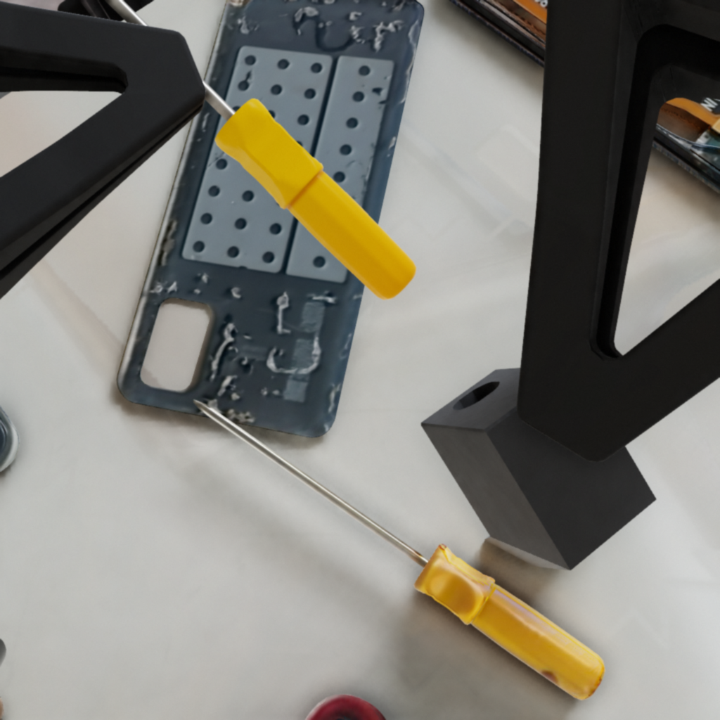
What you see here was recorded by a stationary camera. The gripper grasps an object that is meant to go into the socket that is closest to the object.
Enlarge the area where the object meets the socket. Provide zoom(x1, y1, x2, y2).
zoom(200, 100, 560, 460)
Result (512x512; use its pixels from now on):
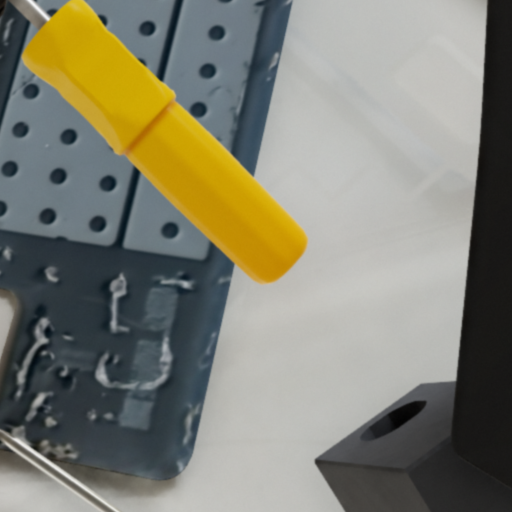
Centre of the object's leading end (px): [289, 265]
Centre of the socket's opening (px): [392, 420]
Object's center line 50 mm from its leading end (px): [55, 34]
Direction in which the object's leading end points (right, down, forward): [0.71, 0.68, 0.19]
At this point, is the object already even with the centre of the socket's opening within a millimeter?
No
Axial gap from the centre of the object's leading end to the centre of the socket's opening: 30.7 mm
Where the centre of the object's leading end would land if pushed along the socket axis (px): [388, 427]
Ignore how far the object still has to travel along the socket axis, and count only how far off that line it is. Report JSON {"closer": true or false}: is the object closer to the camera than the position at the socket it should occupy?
{"closer": true}
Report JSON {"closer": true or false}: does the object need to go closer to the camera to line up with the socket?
{"closer": false}
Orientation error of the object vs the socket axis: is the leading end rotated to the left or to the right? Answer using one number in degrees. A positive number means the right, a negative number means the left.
+14
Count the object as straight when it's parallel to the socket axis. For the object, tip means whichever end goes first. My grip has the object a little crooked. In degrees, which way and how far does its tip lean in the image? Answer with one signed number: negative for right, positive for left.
-14°
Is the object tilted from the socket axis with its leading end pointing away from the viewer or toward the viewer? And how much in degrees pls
Away, 6°
